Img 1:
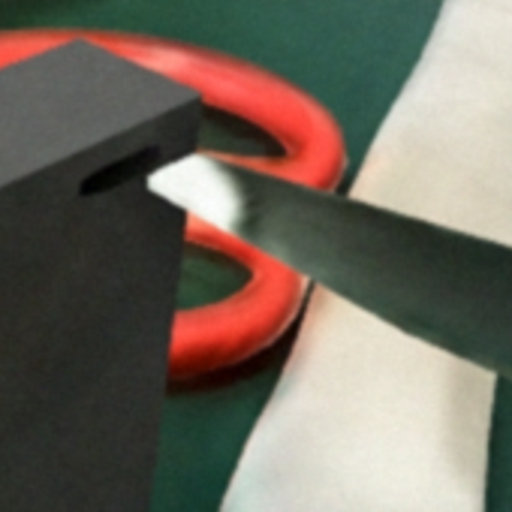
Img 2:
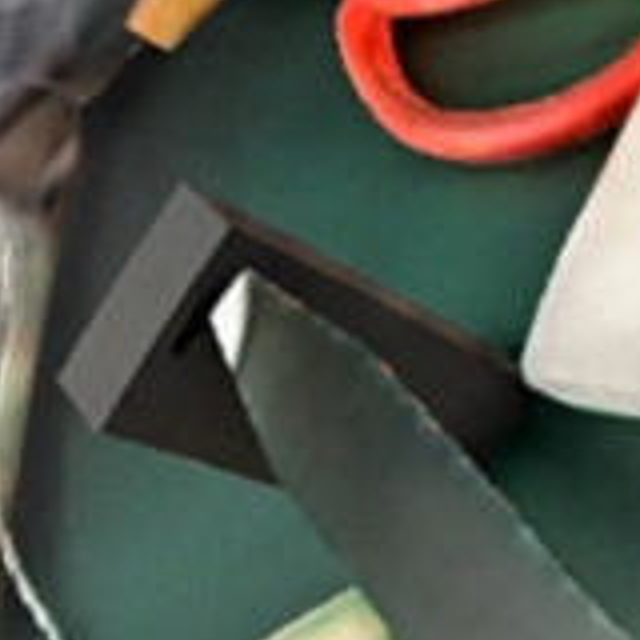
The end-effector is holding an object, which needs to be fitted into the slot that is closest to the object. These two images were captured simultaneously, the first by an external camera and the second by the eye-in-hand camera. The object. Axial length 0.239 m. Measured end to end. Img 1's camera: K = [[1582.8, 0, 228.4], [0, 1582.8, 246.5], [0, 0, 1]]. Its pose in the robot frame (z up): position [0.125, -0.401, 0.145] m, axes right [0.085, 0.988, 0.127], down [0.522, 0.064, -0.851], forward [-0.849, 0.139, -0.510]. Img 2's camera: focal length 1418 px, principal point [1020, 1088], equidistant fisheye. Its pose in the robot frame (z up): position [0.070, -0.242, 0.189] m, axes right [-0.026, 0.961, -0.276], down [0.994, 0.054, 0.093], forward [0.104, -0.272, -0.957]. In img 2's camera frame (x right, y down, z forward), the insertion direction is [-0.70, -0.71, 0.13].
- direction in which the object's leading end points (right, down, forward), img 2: [-0.68, -0.71, 0.18]
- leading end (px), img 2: [231, 294]
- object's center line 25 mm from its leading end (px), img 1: [383, 258]
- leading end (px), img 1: [173, 169]
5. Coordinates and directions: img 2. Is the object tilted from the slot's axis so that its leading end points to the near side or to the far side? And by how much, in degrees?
far side, 2.9°
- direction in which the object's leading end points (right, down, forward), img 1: [-0.79, -0.35, 0.50]
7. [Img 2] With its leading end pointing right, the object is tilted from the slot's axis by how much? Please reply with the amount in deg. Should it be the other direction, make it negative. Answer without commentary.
1.1
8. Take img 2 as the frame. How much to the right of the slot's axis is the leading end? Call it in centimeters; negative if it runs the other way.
0.5
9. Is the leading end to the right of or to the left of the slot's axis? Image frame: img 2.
right
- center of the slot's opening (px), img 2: [200, 317]
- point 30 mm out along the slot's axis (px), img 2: [295, 419]
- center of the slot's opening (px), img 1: [120, 171]
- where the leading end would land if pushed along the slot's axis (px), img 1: [152, 159]
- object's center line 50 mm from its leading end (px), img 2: [395, 475]
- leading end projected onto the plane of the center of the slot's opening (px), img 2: [223, 286]
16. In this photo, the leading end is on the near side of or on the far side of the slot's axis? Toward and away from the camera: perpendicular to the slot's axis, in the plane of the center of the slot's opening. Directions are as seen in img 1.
far side
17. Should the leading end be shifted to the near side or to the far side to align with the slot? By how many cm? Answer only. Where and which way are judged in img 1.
near side, 0.4 cm
